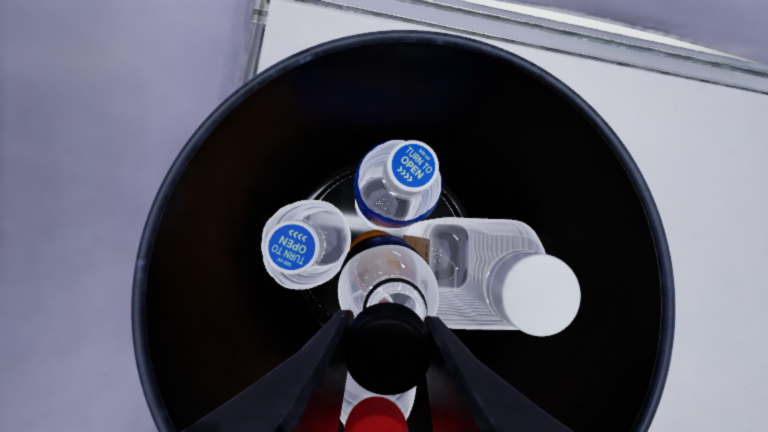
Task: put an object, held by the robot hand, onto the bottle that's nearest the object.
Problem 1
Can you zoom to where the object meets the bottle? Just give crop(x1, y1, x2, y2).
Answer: crop(330, 270, 480, 420)
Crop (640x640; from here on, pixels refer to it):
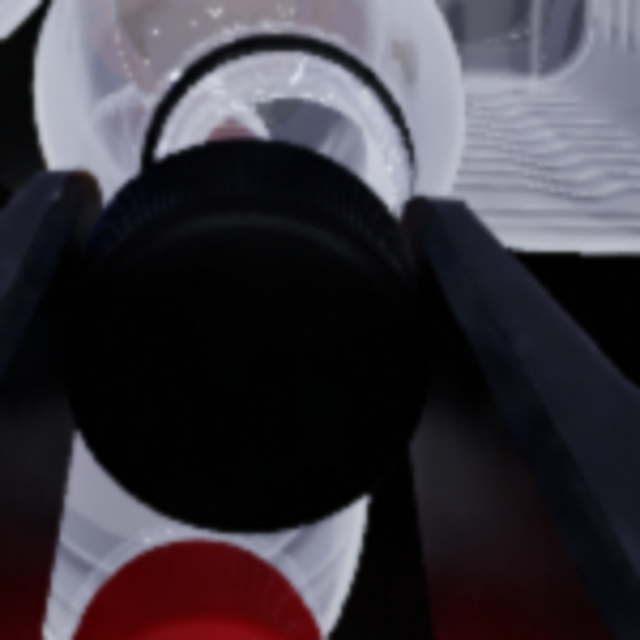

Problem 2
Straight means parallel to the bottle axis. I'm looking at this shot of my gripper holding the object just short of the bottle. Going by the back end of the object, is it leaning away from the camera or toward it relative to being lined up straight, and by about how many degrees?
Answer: Away from the camera, 11°

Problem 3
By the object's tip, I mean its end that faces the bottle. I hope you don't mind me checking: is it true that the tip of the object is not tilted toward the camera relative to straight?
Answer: No

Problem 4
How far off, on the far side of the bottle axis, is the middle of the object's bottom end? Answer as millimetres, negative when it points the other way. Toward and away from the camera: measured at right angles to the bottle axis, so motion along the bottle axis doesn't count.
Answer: 1.4

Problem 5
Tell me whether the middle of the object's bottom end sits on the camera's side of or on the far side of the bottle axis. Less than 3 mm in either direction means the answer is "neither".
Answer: neither

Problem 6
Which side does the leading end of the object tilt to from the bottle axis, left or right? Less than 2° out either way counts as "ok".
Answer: Right

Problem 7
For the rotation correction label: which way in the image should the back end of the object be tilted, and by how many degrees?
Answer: Right, 7°
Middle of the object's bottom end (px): (246, 295)
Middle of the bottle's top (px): (288, 206)
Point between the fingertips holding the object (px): (249, 168)
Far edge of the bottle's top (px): (320, 325)
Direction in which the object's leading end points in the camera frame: [0.02, -0.17, 0.99]
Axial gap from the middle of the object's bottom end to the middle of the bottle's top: 16.4 mm
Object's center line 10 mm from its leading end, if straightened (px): (255, 341)
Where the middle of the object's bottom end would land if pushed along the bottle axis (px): (235, 235)
